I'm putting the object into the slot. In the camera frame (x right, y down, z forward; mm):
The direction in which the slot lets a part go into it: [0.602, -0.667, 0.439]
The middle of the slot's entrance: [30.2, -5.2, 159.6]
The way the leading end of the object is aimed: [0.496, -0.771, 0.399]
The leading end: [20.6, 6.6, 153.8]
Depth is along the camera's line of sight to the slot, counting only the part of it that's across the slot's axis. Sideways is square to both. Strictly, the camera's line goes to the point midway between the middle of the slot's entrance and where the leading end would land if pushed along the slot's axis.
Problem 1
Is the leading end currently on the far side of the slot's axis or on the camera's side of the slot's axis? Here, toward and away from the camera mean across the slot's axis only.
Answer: far side
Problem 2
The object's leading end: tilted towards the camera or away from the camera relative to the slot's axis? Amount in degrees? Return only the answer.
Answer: 3° towards
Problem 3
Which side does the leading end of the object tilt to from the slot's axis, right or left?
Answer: left
